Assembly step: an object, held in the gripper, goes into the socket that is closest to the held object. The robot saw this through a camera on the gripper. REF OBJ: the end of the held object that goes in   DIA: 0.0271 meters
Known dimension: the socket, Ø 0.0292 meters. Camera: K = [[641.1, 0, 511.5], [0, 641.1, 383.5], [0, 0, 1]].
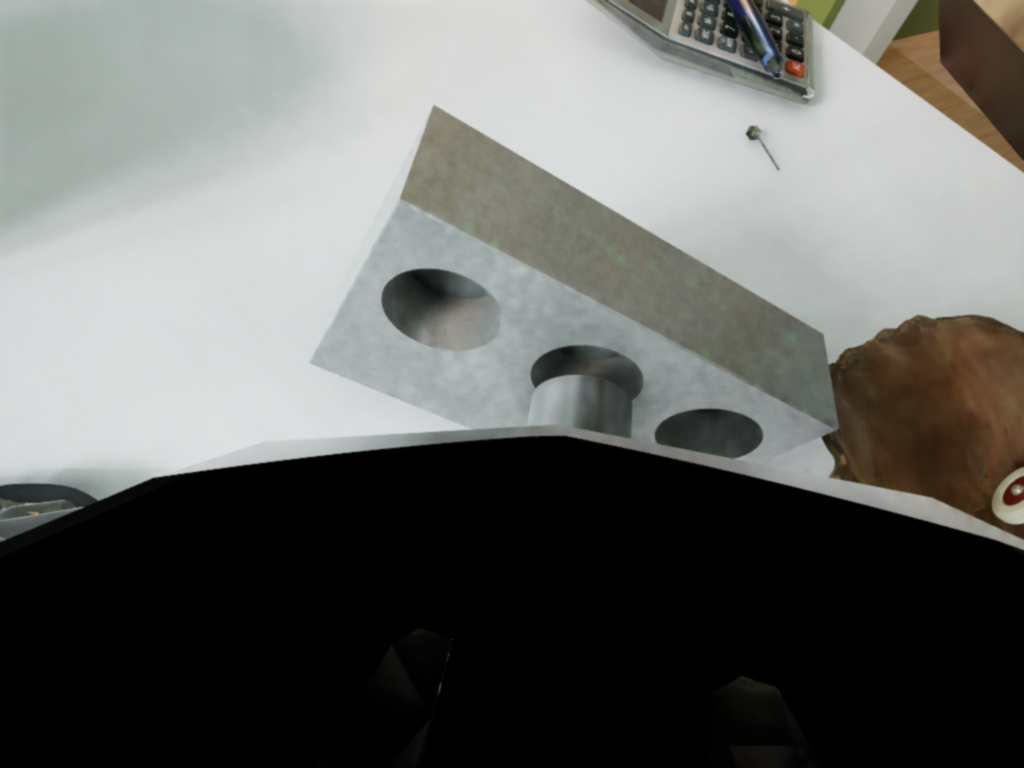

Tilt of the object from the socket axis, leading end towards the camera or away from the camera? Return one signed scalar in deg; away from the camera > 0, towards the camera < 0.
-2

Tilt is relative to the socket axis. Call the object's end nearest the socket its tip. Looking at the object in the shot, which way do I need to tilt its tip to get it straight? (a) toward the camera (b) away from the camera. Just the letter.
b

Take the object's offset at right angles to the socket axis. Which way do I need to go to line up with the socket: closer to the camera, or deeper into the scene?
Closer to the camera.

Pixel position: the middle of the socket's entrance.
(586, 380)

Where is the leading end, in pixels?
(581, 401)

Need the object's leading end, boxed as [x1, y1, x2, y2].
[532, 373, 632, 426]

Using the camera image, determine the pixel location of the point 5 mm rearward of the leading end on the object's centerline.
(580, 417)

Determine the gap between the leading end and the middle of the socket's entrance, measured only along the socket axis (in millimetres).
2 mm

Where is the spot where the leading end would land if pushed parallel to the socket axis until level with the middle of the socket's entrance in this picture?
(582, 395)

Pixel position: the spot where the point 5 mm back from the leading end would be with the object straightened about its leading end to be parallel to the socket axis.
(580, 417)
